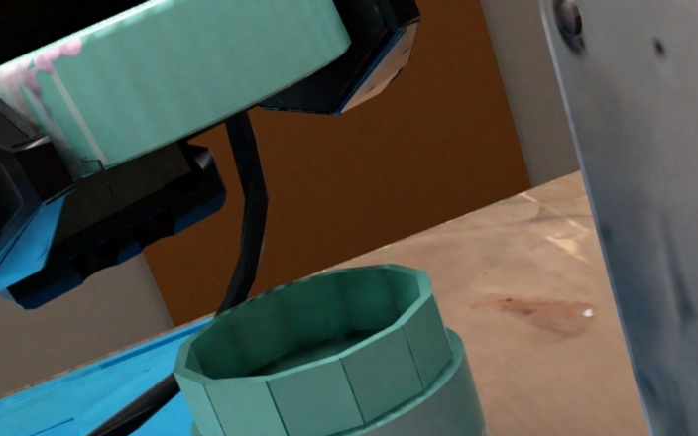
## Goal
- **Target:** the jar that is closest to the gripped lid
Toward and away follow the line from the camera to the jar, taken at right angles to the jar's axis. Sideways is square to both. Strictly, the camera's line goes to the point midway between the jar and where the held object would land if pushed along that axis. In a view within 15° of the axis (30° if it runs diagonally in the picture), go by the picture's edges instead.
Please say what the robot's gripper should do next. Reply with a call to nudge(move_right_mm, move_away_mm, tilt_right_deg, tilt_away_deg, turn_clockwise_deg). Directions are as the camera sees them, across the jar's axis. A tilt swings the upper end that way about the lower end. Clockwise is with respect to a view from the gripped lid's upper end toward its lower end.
nudge(3.0, 0.6, 7, -5, 0)
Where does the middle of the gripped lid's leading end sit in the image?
(195, 113)
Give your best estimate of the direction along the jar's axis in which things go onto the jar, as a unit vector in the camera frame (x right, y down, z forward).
[0.23, 0.87, 0.45]
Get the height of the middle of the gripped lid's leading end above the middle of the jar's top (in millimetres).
27
